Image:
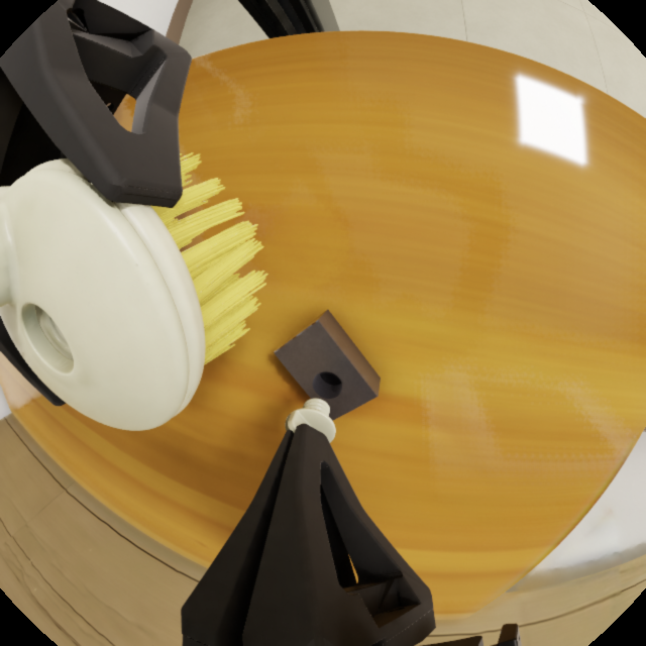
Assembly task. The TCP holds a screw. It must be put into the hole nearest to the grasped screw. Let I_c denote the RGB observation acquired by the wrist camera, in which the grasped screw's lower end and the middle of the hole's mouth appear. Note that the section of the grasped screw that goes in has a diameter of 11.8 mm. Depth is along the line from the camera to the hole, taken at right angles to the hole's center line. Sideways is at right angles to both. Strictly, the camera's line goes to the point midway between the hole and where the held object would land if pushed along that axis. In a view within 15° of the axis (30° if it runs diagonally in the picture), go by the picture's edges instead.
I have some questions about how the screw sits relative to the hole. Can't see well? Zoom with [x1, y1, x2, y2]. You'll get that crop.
[290, 350, 400, 460]
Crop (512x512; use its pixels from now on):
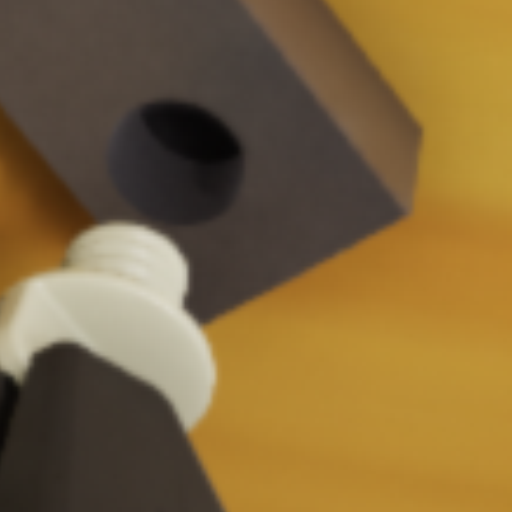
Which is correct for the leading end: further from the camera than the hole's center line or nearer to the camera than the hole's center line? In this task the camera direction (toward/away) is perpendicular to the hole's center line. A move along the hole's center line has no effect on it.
Further
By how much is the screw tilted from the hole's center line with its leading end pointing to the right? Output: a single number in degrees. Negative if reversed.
-5
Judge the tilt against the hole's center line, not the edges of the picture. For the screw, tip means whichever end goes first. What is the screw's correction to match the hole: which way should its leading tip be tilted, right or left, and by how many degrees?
Right, 5 degrees
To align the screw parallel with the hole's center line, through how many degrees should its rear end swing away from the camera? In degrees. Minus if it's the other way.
-1
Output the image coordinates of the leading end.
[129, 265]
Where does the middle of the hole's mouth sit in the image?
[174, 164]
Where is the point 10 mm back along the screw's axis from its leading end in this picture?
[108, 330]
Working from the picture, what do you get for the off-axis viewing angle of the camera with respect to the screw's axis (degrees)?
37 deg
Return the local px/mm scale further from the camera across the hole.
8.2
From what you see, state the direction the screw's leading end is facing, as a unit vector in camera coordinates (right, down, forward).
[0.16, -0.32, 0.93]
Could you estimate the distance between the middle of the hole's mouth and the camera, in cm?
14.0 cm
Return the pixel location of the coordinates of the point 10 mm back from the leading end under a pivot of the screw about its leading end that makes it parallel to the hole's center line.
[100, 326]
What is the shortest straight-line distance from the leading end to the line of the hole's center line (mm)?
1.9 mm
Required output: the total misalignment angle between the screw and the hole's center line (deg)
5 deg
